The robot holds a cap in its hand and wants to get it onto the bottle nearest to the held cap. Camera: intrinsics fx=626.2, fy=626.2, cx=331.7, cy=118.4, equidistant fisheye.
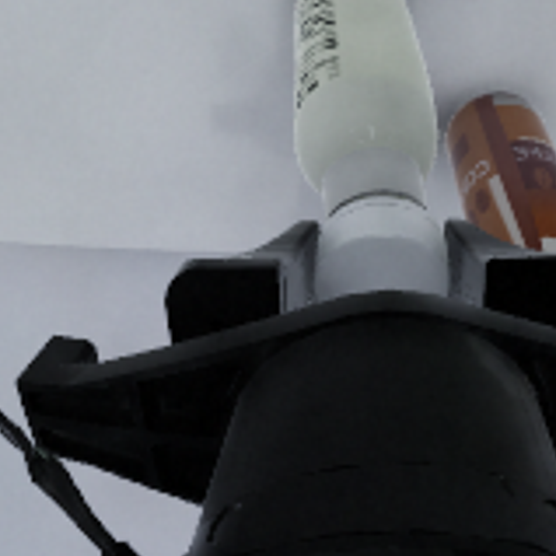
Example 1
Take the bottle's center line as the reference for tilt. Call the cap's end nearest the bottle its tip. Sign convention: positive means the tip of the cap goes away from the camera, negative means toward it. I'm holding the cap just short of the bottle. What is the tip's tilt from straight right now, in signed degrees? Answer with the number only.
16

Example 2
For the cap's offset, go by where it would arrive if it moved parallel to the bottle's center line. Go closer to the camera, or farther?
Farther.

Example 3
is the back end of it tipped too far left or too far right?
left
